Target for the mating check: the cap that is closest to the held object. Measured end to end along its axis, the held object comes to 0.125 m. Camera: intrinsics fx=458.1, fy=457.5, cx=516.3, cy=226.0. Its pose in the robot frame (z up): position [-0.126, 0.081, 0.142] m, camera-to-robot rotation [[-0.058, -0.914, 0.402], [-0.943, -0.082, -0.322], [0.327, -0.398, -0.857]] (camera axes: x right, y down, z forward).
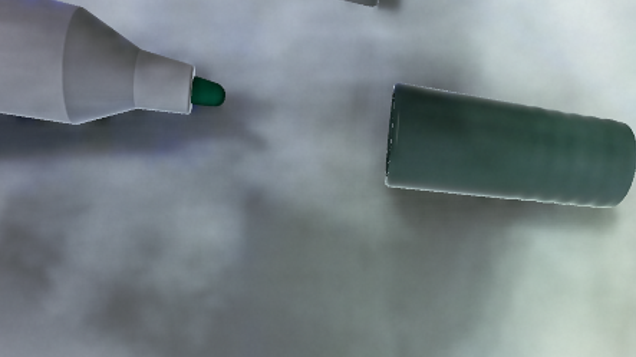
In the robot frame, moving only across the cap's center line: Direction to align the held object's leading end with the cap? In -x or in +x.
-x
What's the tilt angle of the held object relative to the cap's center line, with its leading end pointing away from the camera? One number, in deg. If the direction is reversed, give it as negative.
14.0
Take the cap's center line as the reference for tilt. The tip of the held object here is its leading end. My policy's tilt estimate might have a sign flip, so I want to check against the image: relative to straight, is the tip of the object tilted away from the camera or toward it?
The tip is tilted away from the camera.
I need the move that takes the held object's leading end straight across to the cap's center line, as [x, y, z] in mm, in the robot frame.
[-2.3, 0.0, -0.7]
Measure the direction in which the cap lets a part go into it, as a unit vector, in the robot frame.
[0.00, -1.00, 0.01]
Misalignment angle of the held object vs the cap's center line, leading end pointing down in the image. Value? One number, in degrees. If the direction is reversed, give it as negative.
3.7
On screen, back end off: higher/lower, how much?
Higher, 3.7°
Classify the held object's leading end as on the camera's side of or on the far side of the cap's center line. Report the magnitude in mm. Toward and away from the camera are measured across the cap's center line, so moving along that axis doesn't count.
Can't tell exactly from this view: somewhere between 2.0 mm to the camera's side and 21.0 mm to the far side. I'd look again from closer, or from another side.
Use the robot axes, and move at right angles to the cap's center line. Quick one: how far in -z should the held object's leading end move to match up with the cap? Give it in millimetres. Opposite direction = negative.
0.7
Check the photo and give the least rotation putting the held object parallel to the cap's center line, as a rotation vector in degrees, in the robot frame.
[-14, 0, -5]
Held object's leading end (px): (225, 96)
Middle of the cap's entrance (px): (389, 135)
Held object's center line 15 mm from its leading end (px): (90, 69)
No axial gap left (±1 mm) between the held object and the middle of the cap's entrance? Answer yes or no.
No
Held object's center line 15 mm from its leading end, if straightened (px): (101, 78)
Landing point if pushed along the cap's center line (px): (391, 121)
